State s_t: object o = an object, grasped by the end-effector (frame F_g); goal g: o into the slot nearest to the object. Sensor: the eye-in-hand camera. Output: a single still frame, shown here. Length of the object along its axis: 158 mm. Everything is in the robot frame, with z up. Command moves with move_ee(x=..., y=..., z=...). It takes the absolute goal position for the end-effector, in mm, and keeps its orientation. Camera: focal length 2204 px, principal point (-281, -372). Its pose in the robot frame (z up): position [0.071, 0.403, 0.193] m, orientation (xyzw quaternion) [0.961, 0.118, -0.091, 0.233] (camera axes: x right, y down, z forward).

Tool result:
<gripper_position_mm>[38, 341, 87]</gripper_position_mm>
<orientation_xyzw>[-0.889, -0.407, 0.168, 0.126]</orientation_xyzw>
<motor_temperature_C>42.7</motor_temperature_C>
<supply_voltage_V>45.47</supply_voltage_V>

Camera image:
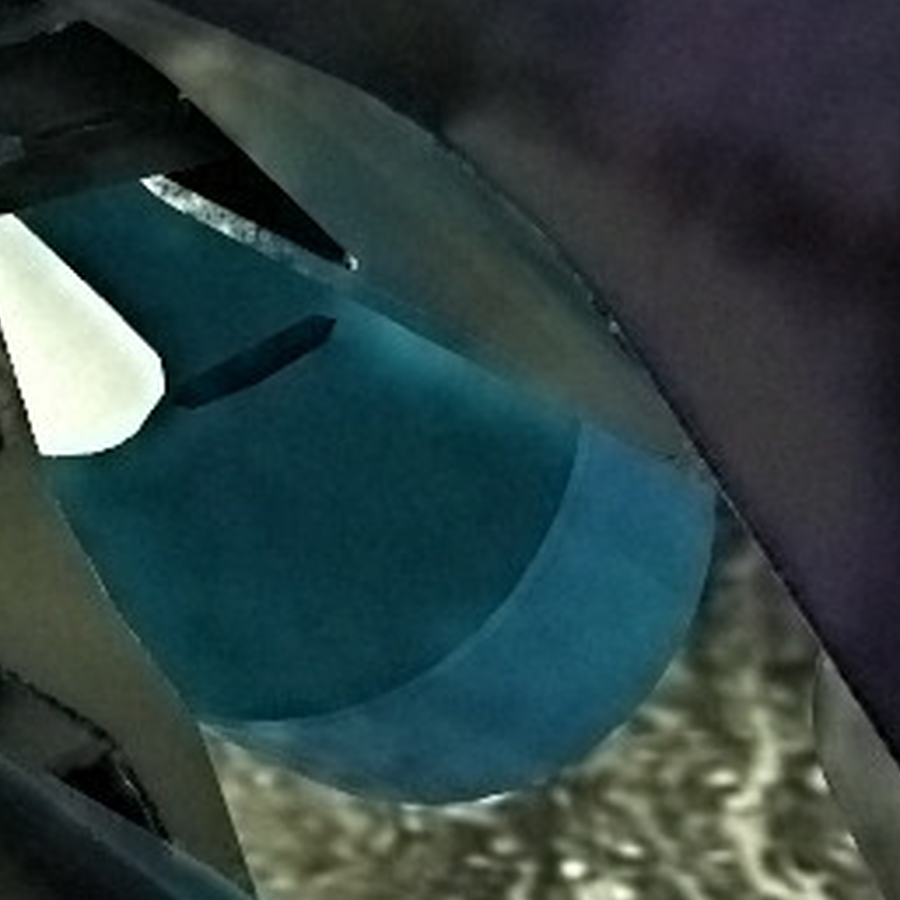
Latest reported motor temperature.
42.7 C
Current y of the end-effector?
341 mm
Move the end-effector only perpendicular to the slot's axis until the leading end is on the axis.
move_ee(x=39, y=347, z=80)
